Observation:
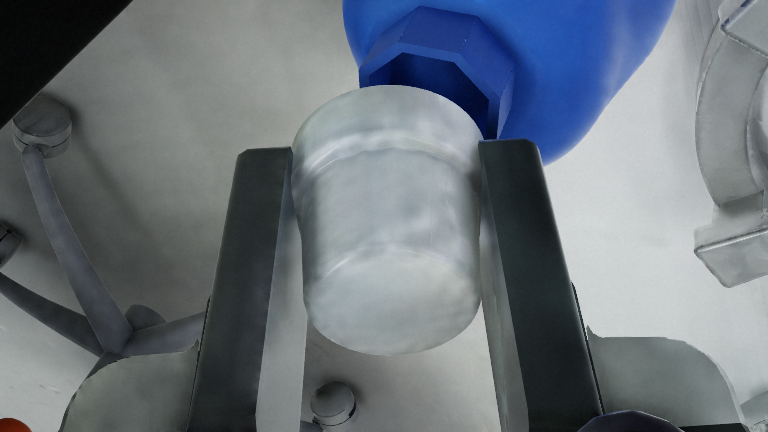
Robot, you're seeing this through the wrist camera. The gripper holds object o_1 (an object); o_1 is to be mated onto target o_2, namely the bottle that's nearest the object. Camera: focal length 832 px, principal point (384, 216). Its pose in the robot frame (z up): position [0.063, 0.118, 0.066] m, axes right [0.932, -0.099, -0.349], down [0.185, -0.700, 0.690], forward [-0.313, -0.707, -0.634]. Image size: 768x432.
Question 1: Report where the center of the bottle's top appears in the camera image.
(426, 107)

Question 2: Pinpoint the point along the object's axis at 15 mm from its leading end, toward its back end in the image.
(391, 249)

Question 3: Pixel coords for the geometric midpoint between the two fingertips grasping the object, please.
(390, 202)

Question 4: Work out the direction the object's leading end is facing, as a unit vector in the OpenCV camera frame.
[-0.02, -0.73, 0.69]

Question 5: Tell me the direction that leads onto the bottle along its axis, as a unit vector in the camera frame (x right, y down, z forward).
[0.35, -0.69, 0.63]

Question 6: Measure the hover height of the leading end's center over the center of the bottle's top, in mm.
6.3

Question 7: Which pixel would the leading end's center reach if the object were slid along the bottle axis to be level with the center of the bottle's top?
(404, 130)

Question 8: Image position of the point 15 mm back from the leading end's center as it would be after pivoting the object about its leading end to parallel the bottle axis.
(343, 244)

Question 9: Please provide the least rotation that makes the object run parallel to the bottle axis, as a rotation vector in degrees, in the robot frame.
[-1, -22, 0]

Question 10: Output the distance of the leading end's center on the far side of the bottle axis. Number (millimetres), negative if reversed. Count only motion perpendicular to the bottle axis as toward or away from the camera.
5.4

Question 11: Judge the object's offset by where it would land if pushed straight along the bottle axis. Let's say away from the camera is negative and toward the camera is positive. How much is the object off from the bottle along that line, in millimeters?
-5.4 mm

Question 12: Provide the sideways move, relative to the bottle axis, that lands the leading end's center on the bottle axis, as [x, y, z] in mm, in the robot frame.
[3.4, 4.3, 0.0]

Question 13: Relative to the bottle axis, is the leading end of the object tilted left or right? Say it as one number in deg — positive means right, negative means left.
-20

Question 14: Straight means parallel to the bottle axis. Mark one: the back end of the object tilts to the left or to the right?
right

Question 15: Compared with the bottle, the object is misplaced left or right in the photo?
Left

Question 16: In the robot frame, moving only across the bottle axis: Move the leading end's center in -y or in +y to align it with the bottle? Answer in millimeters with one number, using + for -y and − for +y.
-4.3

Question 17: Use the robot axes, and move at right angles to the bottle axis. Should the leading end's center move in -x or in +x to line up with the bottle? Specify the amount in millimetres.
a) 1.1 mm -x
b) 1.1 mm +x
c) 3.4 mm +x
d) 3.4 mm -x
c

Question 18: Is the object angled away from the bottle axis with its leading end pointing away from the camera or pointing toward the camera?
away

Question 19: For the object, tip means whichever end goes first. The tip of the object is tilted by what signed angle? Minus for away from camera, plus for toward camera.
-8°
